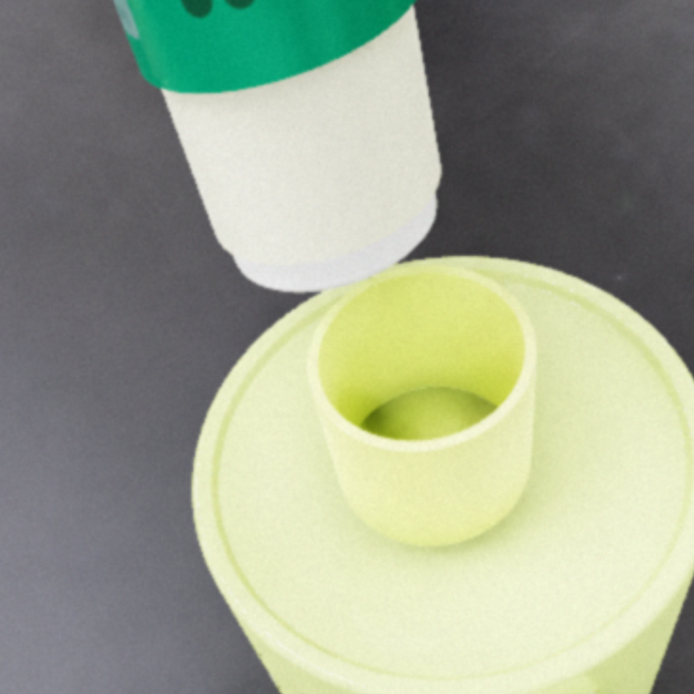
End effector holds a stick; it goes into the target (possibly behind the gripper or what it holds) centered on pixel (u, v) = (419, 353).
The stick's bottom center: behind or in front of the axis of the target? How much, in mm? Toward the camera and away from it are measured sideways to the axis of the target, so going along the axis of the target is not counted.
4.8 mm behind
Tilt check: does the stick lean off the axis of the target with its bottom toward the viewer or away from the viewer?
toward
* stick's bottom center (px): (334, 231)
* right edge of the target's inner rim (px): (524, 334)
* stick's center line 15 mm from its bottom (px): (302, 111)
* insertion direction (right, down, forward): [0.19, 0.44, 0.88]
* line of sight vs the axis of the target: 37 degrees
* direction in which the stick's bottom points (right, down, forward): [0.27, 0.64, 0.72]
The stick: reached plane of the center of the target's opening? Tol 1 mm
no
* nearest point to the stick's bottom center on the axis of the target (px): (406, 247)
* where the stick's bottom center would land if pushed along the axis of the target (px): (356, 336)
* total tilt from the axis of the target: 15 degrees
